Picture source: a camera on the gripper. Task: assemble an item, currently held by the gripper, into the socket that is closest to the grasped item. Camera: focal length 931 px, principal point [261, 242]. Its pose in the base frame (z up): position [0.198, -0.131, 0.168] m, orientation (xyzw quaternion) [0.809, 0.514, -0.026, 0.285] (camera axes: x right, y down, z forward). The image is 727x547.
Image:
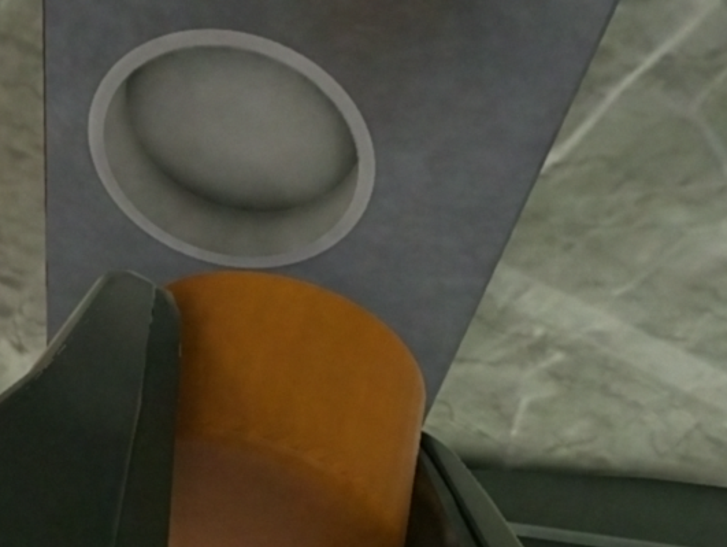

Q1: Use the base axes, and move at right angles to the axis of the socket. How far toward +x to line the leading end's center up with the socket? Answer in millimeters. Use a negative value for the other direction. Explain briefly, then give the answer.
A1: Move to the right ≈ -10.6 mm, along [0.69, 0.69, -0.21]
Move further from the camera ≈ 2.8 mm, along [0.66, -0.72, -0.20]
x: -10.6 × 0.69 + 2.8 × 0.66 = -5.5 mm
Answer: -5.5
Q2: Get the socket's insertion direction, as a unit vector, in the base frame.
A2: [-0.29, 0.00, -0.96]
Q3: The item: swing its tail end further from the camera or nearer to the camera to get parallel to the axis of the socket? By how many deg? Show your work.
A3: Leading end at [270, 379]
10 mm back along its center line: [245, 472]
If it were straight, that would be at [249, 470]
The difference has a component of 3.3 px further from the camera
At about 6.72 px/mm, that's 3.3 / 6.72 = 0.5 mm
Its tail end leans asin(0.5 / 10) = 3° that way, so its leading end points nearer to the camera
Answer: nearer, 3°
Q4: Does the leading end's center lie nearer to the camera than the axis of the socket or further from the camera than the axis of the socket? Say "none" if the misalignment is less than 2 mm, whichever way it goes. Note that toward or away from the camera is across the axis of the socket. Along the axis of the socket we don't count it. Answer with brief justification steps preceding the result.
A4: Leading end at [270, 379], socket at [228, 160]
Gap along the axis ≈ 32.5 mm
Pushed straight in, it lands at [319, 167]
Its miss has a component of 18.7 px nearer to the camera
Scale that way ≈ 6.65 px/mm
Offset = 18.7 / 6.65 = 2.8 mm
Answer: nearer
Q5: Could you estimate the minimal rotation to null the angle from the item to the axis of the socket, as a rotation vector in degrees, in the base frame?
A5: [-3, -1, 1]
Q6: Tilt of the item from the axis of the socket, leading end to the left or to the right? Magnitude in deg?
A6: right, 2°
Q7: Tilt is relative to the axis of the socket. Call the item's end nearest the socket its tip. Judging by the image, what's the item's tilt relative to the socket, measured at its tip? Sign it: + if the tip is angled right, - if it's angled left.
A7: 2°
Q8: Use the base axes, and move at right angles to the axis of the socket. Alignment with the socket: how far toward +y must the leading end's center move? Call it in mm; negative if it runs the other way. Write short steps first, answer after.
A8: Move to the right ≈ -10.6 mm, along [0.69, 0.69, -0.21]
Move further from the camera ≈ 2.8 mm, along [0.66, -0.72, -0.20]
y: -10.6 × 0.69 + 2.8 × -0.72 = -9.3 mm
Answer: -9.3
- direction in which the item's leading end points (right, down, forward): [0.22, -0.68, 0.69]
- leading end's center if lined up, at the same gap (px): [156, 366]
